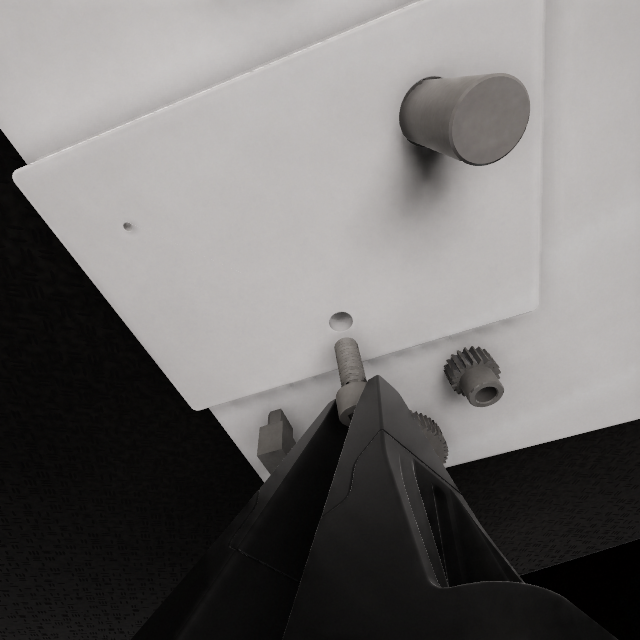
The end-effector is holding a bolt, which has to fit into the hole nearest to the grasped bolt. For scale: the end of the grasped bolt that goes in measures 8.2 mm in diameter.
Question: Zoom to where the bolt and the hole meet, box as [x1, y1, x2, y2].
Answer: [280, 280, 420, 420]
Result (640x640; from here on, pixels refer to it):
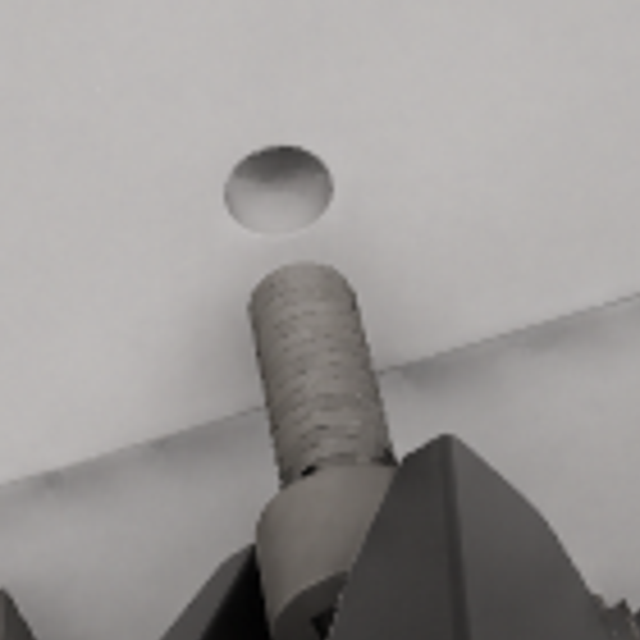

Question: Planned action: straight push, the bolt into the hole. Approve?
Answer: No. Tilt the bolt's back end 10° toward the camera, pivoting on its leading end. Then slide it straight in.

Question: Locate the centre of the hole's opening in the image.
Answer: (278, 192)

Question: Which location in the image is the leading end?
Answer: (301, 299)

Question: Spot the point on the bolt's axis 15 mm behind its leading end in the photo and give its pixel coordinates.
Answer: (334, 456)

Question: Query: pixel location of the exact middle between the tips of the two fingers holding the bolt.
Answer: (386, 515)

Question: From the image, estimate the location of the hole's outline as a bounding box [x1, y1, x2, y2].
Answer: [225, 147, 331, 237]

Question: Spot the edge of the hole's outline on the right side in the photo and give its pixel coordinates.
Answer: (331, 181)

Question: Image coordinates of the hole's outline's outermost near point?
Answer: (269, 148)

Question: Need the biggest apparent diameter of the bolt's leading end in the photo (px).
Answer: 108

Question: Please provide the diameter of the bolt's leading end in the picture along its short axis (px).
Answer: 72

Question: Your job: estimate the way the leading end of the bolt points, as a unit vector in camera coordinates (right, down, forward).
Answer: [-0.10, -0.67, 0.73]

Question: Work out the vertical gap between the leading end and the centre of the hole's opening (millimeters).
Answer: 14.9

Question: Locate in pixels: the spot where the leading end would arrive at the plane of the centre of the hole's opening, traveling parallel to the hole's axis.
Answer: (278, 193)

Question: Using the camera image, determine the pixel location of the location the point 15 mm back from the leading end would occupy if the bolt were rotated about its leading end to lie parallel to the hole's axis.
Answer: (328, 431)
